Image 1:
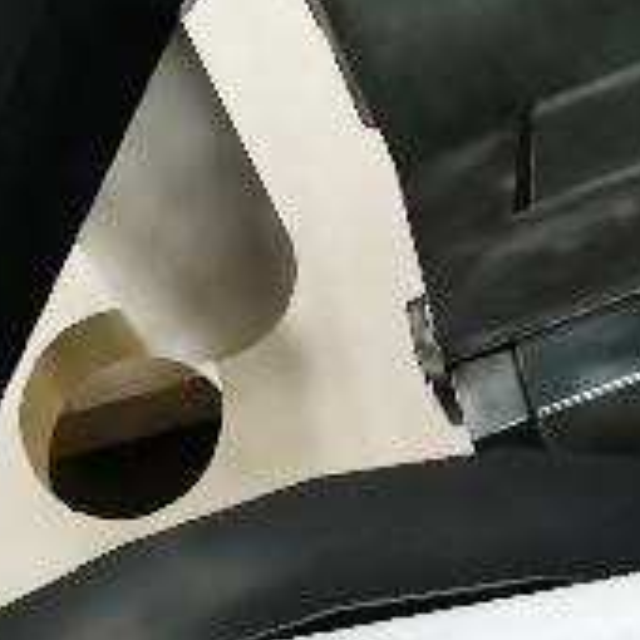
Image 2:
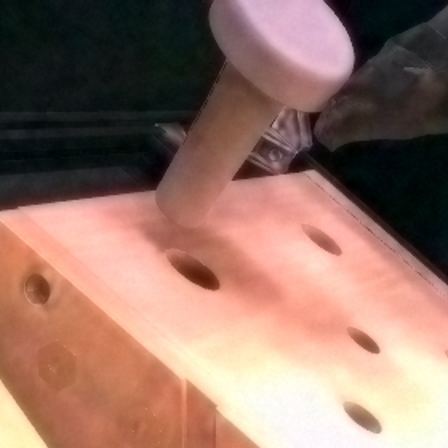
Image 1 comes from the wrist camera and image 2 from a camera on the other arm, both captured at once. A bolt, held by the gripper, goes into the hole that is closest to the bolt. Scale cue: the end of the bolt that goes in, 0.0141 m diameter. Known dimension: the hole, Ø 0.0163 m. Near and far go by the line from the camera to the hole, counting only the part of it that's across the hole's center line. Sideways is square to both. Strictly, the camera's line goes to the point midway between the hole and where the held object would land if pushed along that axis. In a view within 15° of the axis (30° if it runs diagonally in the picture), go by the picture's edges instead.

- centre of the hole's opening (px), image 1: (120, 411)
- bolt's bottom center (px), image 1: (213, 282)
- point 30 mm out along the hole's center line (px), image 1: (46, 276)
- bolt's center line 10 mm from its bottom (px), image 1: (171, 212)
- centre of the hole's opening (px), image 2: (193, 269)
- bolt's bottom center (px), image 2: (178, 207)
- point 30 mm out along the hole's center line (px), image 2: (253, 166)
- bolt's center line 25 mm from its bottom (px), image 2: (227, 128)
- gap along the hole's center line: 11 mm
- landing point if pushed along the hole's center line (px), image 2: (157, 245)
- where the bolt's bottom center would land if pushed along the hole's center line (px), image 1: (234, 331)

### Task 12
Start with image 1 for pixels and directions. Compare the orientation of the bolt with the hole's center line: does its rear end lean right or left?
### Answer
left

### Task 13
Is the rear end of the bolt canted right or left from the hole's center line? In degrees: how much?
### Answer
3.9° left

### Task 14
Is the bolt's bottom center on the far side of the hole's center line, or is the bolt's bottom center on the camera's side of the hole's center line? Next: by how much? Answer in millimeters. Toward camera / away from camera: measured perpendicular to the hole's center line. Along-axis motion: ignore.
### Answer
1 mm to the far side

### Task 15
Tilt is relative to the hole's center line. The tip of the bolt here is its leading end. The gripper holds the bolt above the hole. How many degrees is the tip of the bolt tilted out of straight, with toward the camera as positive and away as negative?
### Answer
+14.1°

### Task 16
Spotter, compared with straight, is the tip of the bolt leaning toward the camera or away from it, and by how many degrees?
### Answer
Toward the camera, 14.1°
